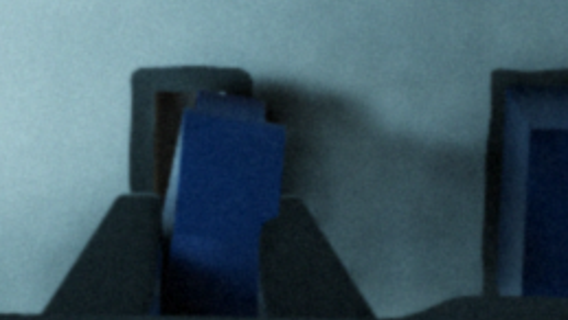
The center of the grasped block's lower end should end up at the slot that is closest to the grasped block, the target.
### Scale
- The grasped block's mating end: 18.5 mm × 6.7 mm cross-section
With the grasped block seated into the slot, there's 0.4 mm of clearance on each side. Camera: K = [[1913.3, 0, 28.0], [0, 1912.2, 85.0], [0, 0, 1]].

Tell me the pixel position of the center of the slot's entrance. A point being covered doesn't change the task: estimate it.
[190, 183]
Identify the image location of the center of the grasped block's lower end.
[213, 179]
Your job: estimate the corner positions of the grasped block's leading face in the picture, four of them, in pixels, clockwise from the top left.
[198, 88], [264, 100], [228, 266], [164, 254]
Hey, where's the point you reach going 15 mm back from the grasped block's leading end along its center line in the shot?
[213, 240]
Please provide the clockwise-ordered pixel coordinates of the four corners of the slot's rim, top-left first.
[153, 90], [227, 91], [225, 274], [153, 272]
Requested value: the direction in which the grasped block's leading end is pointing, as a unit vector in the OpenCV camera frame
[0.09, -0.34, 0.94]
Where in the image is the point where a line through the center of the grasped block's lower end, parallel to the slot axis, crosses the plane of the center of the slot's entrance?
[213, 175]
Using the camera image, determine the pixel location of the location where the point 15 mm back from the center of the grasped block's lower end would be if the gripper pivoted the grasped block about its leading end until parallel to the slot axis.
[210, 226]
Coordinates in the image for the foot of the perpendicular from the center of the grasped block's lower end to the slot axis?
[189, 187]
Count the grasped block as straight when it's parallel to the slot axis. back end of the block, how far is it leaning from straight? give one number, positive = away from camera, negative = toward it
+5°
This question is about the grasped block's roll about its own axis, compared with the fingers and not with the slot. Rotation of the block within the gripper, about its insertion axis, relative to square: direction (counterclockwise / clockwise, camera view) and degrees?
clockwise, 11°
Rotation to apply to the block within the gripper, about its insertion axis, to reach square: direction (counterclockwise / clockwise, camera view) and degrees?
counterclockwise, 11°
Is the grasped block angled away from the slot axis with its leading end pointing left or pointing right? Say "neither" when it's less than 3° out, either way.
neither
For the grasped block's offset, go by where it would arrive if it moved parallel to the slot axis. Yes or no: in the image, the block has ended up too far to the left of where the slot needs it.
No
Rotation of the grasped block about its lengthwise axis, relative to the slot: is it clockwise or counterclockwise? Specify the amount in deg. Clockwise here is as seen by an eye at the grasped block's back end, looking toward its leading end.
11° clockwise
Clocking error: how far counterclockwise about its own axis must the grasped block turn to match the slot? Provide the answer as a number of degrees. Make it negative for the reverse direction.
11
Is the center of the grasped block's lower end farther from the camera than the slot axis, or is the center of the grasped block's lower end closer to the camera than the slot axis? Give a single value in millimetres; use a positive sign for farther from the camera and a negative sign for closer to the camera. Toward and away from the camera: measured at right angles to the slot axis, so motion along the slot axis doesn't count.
-1
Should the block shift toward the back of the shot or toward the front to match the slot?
Toward the back
